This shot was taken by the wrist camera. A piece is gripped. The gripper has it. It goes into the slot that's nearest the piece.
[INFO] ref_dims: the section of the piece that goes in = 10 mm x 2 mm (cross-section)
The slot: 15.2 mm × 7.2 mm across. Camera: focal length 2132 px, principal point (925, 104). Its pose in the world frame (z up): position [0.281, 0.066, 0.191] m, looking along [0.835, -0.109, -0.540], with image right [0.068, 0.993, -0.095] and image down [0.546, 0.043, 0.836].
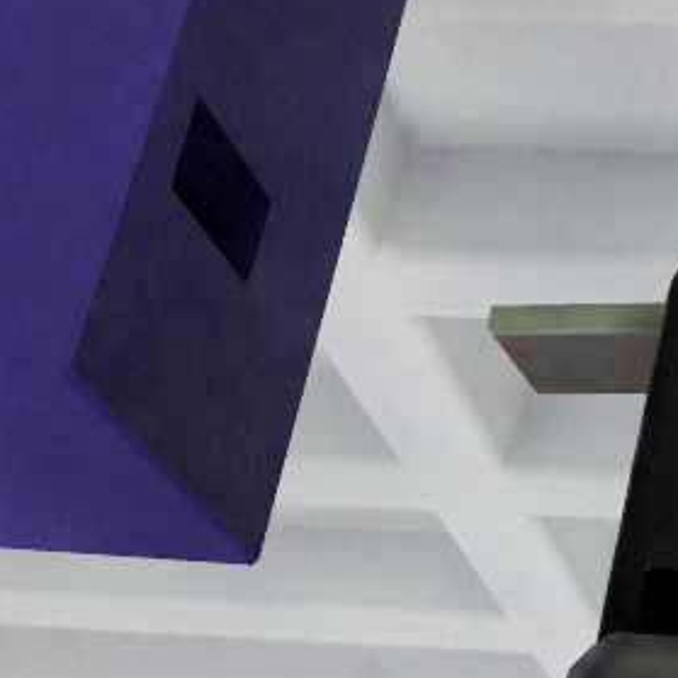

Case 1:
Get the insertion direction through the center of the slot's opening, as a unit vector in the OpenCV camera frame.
[-0.99, -0.04, 0.11]

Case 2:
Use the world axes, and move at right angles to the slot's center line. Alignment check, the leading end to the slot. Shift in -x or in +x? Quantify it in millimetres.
1.4 mm +x

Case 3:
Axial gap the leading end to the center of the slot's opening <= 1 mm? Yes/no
No

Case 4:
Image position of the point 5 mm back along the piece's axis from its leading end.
(585, 350)

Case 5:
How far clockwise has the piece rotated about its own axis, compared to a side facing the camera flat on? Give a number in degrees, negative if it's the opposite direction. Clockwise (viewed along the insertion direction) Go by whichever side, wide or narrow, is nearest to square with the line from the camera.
24.7

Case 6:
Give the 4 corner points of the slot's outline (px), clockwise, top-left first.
(198, 94), (271, 201), (247, 287), (170, 185)

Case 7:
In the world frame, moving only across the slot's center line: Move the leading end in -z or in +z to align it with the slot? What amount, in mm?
11.7 mm -z

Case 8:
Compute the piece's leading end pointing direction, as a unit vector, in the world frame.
[0.09, -1.00, 0.03]

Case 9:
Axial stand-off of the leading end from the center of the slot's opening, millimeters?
23.9 mm

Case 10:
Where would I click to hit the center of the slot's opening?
(223, 193)

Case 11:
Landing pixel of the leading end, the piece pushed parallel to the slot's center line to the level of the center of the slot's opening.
(169, 332)

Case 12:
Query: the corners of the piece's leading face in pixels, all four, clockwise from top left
(490, 305), (538, 368), (534, 395), (485, 333)

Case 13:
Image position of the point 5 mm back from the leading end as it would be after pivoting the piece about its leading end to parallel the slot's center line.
(586, 356)

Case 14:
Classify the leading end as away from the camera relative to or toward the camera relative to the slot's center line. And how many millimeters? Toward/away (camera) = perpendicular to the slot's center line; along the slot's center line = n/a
6.7 mm toward

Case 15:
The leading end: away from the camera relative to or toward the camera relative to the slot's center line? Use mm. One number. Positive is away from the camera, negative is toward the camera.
-6.7

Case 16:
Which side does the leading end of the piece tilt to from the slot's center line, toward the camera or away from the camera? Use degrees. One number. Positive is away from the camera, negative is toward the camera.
3.6

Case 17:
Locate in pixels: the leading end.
(513, 351)

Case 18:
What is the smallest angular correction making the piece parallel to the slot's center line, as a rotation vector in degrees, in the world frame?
[2, 0, -5]

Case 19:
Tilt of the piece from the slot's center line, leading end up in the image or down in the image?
Down

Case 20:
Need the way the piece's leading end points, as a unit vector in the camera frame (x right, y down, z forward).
[-0.99, 0.03, 0.16]

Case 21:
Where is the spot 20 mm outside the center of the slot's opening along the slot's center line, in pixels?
(497, 207)

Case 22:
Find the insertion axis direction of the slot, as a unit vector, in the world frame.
[0.00, -1.00, 0.00]
